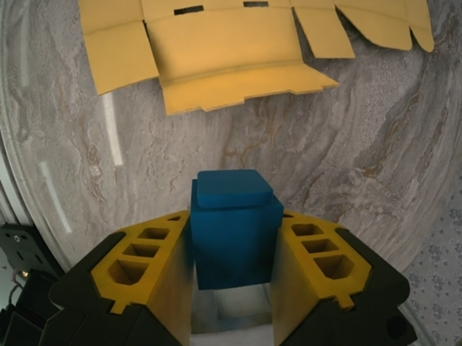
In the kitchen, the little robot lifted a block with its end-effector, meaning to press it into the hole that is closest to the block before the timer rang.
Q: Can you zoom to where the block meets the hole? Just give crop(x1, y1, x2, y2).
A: crop(140, 106, 380, 346)
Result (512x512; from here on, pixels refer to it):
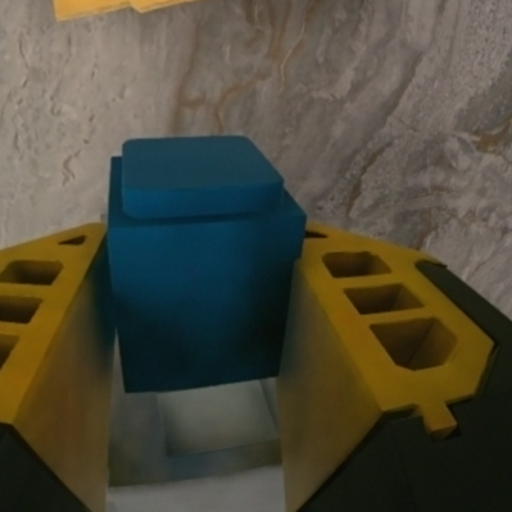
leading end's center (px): (192, 336)
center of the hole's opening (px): (223, 389)
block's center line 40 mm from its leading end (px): (195, 173)
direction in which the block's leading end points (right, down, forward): [-0.01, 0.95, 0.32]
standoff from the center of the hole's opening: 22.4 mm
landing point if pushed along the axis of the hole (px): (192, 387)
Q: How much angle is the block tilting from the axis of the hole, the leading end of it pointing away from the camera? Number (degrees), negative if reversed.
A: -8
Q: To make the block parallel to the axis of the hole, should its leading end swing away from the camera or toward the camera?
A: away
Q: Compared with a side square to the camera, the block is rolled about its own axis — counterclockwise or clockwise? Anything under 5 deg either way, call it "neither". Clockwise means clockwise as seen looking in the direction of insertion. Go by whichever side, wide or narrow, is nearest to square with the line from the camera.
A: counterclockwise
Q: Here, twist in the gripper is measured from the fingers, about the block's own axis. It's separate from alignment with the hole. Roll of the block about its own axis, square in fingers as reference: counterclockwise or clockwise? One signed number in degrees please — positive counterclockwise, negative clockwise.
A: +8
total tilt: 8 deg
